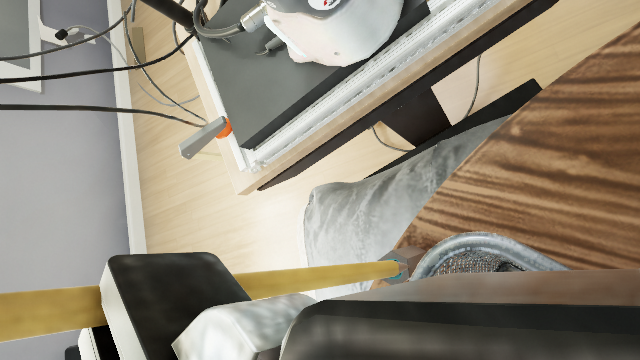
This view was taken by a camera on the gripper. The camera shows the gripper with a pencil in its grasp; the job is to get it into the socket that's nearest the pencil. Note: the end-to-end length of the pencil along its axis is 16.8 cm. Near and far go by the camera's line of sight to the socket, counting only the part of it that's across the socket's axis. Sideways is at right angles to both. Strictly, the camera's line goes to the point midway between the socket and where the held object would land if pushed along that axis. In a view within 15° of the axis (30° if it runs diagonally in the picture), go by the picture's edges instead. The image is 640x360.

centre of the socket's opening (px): [392, 269]
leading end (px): [408, 266]
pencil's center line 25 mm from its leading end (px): [383, 269]
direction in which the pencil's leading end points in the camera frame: [0.64, 0.15, 0.76]
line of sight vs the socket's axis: 19°
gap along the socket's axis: 1.1 mm
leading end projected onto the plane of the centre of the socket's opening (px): [409, 265]
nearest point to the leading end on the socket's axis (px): [392, 269]
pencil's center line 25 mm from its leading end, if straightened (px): [392, 273]

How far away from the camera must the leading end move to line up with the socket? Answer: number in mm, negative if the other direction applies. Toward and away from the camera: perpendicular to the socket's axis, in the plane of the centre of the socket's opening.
+8.3

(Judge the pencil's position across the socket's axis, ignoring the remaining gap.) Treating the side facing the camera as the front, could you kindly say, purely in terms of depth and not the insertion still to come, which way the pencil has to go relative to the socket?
Toward the back

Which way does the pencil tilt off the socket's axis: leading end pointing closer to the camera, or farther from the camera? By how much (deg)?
7° closer

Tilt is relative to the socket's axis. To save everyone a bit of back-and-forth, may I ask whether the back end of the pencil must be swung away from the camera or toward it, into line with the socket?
Toward

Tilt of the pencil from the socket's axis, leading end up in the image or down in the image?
down

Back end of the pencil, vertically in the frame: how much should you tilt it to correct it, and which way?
7°, down
